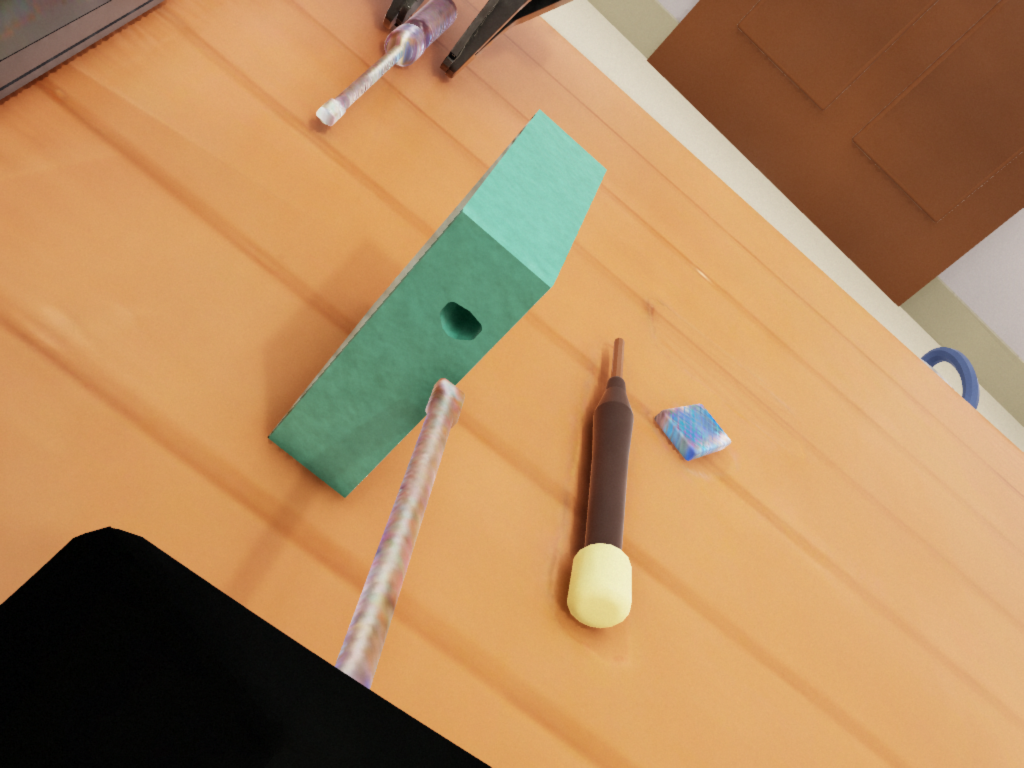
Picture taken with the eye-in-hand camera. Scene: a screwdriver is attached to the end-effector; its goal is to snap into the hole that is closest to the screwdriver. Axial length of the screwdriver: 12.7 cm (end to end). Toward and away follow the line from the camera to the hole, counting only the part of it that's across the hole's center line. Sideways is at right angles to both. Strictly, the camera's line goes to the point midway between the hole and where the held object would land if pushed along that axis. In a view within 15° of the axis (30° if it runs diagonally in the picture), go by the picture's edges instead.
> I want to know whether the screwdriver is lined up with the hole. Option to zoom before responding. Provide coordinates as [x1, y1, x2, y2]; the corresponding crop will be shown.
[320, 290, 570, 540]
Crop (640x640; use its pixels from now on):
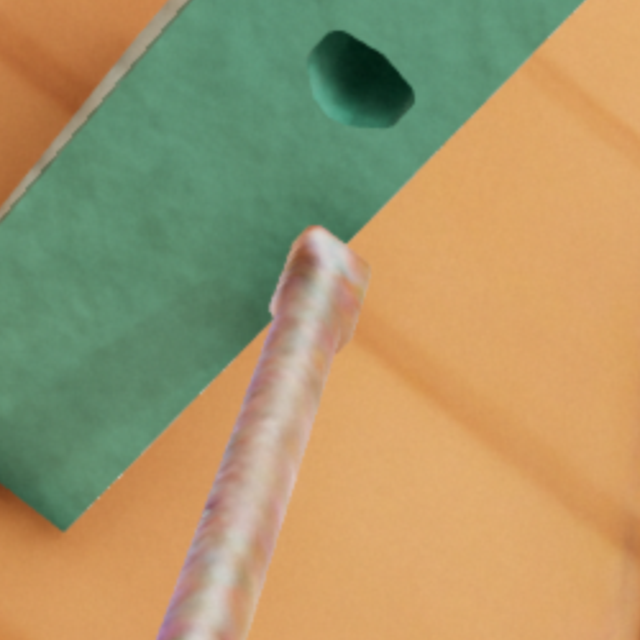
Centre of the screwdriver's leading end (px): [333, 254]
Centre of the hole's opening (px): [355, 85]
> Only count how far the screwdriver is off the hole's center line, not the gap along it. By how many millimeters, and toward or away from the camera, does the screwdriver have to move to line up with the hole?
9 mm toward the camera.
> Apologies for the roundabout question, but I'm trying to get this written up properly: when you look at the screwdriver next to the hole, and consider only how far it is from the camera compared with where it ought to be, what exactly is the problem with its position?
It's too far from the camera
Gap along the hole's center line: 4 mm
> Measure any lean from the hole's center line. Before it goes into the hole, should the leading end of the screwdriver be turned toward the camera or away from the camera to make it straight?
toward
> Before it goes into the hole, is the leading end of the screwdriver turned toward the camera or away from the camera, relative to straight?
away
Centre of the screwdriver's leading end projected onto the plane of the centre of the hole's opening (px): [349, 226]
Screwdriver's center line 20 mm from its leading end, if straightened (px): [236, 429]
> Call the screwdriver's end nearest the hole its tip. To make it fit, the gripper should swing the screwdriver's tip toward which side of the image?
Right
